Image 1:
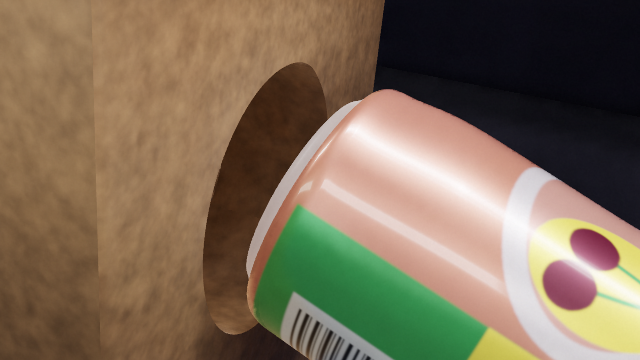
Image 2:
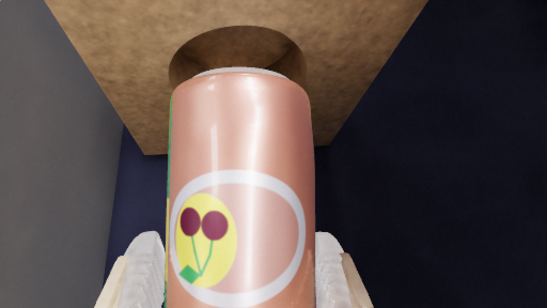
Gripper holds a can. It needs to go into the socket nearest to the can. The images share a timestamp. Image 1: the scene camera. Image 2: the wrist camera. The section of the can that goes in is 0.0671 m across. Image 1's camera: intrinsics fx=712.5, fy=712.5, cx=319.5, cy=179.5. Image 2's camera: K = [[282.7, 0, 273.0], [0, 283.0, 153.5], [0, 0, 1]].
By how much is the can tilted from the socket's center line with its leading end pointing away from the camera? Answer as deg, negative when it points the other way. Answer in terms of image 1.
-5

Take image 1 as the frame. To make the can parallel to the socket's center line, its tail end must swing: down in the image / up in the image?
Up

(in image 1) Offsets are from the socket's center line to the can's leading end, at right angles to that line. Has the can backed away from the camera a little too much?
No
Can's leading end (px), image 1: (308, 190)
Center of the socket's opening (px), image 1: (275, 199)
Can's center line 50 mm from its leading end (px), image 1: (484, 302)
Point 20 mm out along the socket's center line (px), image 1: (348, 218)
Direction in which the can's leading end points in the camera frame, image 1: [-0.82, -0.52, 0.24]
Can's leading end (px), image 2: (242, 89)
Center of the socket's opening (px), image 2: (240, 81)
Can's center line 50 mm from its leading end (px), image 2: (242, 192)
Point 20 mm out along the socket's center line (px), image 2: (243, 113)
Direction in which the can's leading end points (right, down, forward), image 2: [-0.01, -0.99, 0.13]
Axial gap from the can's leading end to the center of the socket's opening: 8.7 mm
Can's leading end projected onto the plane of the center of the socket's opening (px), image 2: (241, 75)
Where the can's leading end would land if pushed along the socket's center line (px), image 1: (276, 182)
